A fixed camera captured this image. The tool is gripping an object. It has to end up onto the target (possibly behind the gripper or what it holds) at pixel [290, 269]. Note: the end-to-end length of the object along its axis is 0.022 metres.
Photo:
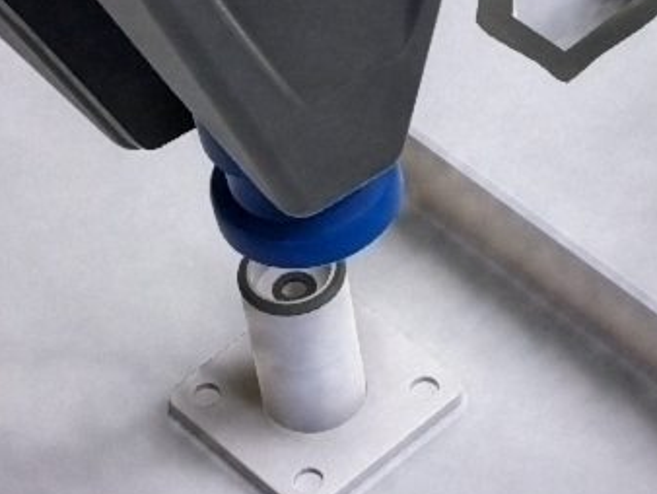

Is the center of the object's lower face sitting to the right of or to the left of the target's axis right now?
right

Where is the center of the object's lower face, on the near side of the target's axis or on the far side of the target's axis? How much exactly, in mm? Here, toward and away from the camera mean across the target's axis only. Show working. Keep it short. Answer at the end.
Leading end at [310, 201], target at [290, 269]
Gap along the axis ≈ 11.8 mm
Pushed straight on, it lands at [328, 304]
Its miss has a component of 41.6 px to the near side
Scale that way ≈ 9.96 px/mm
Offset = 41.6 / 9.96 = 4.2 mm
Final answer: 4.2 mm to the near side

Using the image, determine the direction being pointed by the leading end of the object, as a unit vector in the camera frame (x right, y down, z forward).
[0.19, 0.67, 0.72]

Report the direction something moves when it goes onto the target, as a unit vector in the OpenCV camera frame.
[0.13, 0.67, 0.73]

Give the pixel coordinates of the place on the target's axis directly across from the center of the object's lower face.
[271, 165]
